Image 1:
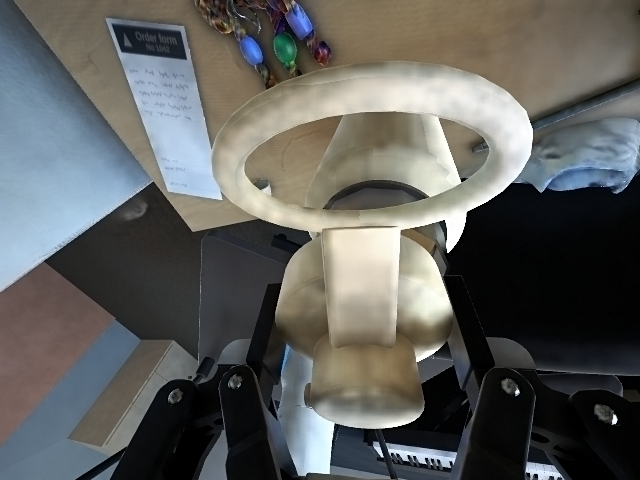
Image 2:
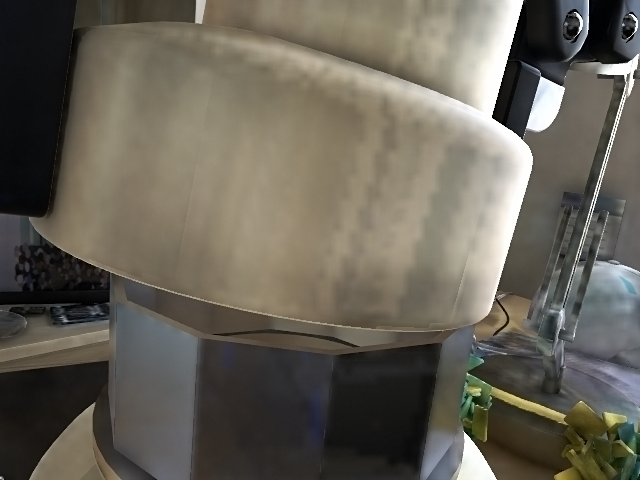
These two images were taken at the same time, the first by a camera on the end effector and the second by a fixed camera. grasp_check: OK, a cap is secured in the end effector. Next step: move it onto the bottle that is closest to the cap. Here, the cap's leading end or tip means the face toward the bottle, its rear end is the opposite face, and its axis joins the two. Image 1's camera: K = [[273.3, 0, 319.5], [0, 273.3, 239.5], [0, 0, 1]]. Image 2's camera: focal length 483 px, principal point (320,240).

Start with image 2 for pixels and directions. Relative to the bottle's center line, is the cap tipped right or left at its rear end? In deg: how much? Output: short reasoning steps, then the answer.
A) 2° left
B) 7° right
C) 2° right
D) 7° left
Leading end at (272,250)
30 mm back along its center line: (312,67)
If it were straight, that would be at (288,61)
The difference has a component of 24.0 px right
At about 6.45 px/mm, that's 24.0 / 6.45 = 3.7 mm
Its rear end leans asin(3.7 / 30) = 7° that way, so its leading end points left
=> B

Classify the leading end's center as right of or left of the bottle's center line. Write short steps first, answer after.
Leading end at (272,250), bottle at (296,276)
Gap along the axis ≈ 6.0 mm
Pushed straight on, it lands at (269,285)
Its miss has a component of 25.9 px left
Scale that way ≈ 5.7 px/mm
Offset = 25.9 / 5.7 = 4.5 mm
=> Left

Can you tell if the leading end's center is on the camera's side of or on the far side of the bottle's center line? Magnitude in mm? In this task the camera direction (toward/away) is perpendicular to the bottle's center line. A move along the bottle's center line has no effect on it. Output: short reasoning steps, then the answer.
Image 2: leading end at (272,250), bottle at (296,276)
Image 1: leading end at (359,286), bottle at (375,272)
Let g be the gap along the axis, d the offset away from image 2's camera, and s the offset to the right in image 2
s ≈ -4.5 mm
In image 2 it looks 3.8 mm out along the axis: 0.96 g + 0.28 d + 0.01 s = 3.8
In image 1 it looks 7.3 mm out along the axis: 0.72 g - 0.63 d + 0.28 s = 7.3
Solving: g = 6.0 mm, d = -6.8 mm
=> Camera's side, 6.8 mm

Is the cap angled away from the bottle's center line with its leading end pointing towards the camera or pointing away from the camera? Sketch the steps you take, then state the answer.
If it were straight, the cap would be seen about 76° from end-on
It's seen about 79° from end-on
Its rear end leans 79 - 76 = 3° away from the camera, so its leading end points towards the camera
=> Towards

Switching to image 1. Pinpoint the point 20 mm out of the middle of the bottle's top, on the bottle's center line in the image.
(372,307)

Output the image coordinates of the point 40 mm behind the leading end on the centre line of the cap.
(362,373)

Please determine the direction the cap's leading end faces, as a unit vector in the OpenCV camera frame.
[0.08, -0.64, 0.76]

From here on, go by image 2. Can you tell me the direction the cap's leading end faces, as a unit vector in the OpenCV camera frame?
[-0.22, 0.96, 0.14]

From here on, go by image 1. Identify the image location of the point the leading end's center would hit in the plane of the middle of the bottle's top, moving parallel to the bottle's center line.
(360,276)
